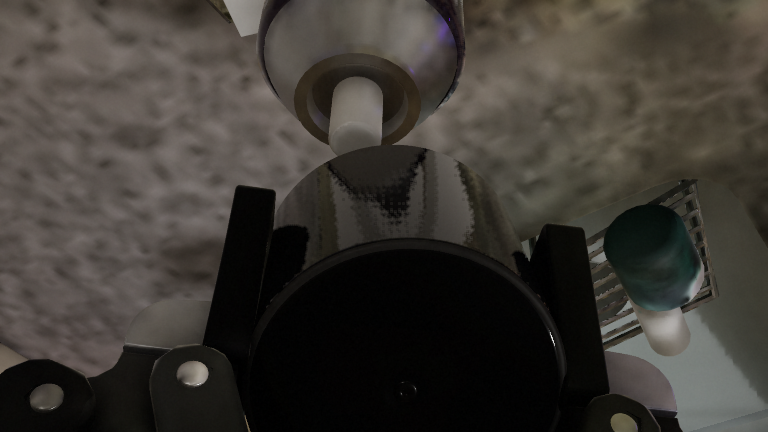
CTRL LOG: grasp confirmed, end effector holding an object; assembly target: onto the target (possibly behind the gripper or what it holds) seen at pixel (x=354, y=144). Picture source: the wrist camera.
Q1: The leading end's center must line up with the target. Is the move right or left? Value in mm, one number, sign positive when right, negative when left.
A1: -9.2
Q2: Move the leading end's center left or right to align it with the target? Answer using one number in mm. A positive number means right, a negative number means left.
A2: -9.2
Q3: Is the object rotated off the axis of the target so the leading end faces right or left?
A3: Left
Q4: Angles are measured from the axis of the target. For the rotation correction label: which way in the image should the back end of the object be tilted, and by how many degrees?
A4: Left, 2°
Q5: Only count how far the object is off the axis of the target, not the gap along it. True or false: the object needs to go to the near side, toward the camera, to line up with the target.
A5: True
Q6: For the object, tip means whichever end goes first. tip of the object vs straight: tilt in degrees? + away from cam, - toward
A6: +26°
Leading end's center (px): (391, 266)
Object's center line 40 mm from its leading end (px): (402, 367)
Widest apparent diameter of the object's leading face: 255 px
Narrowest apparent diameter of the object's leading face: 232 px
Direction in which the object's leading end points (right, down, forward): [-0.04, -0.36, 0.93]
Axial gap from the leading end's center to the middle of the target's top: 32.4 mm
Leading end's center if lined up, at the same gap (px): (346, 253)
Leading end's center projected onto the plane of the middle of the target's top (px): (394, 158)
